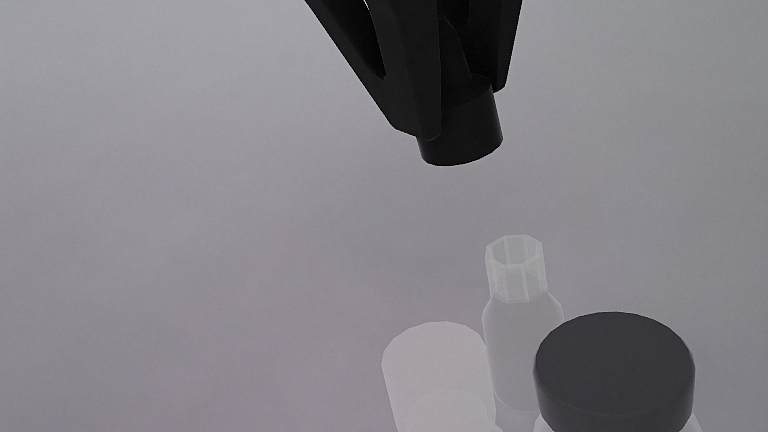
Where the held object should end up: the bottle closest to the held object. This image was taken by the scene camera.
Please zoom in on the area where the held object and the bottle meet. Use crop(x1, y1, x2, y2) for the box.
crop(300, 0, 620, 320)
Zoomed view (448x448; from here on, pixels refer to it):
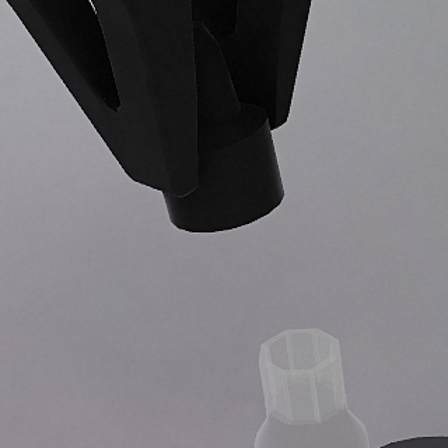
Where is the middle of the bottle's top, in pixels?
(298, 351)
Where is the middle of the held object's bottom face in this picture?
(226, 204)
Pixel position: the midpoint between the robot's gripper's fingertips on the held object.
(210, 152)
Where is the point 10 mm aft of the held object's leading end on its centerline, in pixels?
(211, 147)
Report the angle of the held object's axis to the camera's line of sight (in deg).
65
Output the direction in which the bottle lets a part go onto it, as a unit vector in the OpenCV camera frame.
[0.18, 0.84, 0.52]
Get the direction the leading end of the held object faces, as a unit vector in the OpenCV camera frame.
[0.27, 0.84, 0.47]
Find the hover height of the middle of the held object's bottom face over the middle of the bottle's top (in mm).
29.0
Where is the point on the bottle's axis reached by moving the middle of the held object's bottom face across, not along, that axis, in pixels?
(278, 198)
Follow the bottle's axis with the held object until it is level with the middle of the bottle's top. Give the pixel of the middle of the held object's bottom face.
(250, 355)
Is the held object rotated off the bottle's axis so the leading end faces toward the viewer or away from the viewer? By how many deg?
2 degrees toward
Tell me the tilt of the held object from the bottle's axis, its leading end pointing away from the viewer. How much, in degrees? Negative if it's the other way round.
-2
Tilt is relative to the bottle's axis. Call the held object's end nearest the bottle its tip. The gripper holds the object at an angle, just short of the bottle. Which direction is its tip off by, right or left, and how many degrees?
Right, 5 degrees
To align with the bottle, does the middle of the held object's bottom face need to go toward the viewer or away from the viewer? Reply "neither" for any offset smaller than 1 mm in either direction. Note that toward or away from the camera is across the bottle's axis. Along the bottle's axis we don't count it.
neither
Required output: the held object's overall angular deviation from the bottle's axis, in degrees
6
